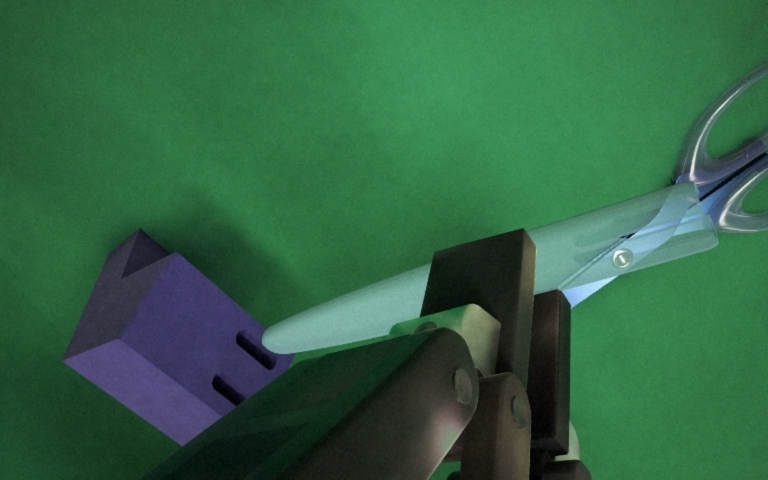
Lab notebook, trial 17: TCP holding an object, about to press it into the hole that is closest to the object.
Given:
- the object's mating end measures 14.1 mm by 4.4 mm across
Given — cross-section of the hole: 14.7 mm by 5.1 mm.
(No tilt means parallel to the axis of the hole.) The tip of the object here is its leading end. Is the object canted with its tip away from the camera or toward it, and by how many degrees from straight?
Tip toward the camera, 10°
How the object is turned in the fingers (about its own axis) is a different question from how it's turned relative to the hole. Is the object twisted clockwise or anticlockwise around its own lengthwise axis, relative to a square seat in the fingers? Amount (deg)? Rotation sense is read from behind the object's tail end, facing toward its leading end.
0°
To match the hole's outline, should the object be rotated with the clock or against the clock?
with
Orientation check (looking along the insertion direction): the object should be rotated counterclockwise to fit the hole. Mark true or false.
False
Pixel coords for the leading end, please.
[265, 344]
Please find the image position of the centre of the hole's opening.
[256, 349]
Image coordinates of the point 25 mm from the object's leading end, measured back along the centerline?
[338, 322]
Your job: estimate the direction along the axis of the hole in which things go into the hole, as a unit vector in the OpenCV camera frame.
[-0.73, 0.28, 0.62]
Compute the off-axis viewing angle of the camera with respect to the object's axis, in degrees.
49
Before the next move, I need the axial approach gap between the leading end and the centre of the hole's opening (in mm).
4.0
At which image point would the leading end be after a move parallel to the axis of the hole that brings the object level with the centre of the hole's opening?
[256, 346]
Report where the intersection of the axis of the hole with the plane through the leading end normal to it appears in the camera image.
[265, 347]
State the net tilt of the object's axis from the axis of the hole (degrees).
10
